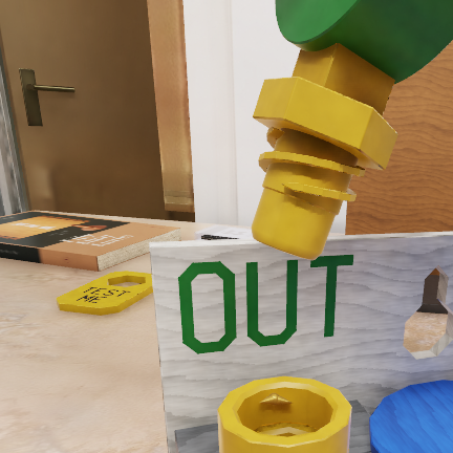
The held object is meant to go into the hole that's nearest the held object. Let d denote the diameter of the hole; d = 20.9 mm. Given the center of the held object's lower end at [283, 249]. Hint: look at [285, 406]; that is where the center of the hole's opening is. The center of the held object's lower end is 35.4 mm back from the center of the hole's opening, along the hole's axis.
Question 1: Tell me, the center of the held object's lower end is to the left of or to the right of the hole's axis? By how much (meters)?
0.0008 m left
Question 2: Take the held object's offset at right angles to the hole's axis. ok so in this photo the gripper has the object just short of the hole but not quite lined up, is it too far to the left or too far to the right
too far to the left
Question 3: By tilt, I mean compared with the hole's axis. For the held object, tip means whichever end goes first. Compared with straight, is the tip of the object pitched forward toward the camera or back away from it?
The tip is pitched forward toward the camera.
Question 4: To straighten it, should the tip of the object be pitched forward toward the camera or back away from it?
The tip should be pitched back away from the camera.
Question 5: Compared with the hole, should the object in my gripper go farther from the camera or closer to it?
It should go closer to the camera.
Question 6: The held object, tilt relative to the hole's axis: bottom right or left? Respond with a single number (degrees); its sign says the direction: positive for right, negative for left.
-18.4
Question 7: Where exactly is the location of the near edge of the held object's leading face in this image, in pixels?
[285, 252]
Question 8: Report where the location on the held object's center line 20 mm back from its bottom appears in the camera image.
[317, 152]
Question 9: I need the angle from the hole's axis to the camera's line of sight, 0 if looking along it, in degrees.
58.9
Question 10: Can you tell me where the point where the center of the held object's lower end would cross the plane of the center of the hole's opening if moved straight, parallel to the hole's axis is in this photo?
[282, 402]
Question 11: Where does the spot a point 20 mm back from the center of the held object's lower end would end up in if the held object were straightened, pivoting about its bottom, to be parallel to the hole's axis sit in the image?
[284, 144]
